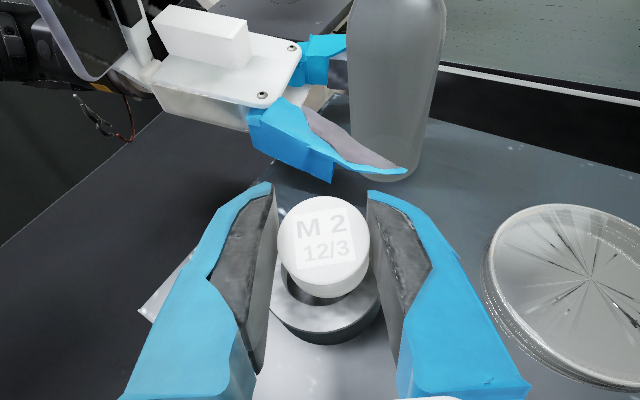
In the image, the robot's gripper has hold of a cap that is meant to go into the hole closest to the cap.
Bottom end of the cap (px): [327, 255]
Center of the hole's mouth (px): [320, 264]
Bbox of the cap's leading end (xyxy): [286, 217, 369, 297]
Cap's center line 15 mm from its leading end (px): [325, 245]
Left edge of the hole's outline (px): [281, 276]
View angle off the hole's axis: 24.2°
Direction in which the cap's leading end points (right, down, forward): [0.10, 0.45, 0.89]
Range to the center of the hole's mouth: 16.4 cm
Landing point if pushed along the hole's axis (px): [330, 265]
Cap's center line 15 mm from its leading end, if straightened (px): [324, 241]
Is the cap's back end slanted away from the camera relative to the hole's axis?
No
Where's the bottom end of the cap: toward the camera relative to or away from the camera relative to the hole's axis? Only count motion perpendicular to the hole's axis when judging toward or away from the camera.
Toward
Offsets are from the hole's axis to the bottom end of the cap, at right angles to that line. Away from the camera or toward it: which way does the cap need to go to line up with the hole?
away
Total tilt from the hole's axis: 8.9°
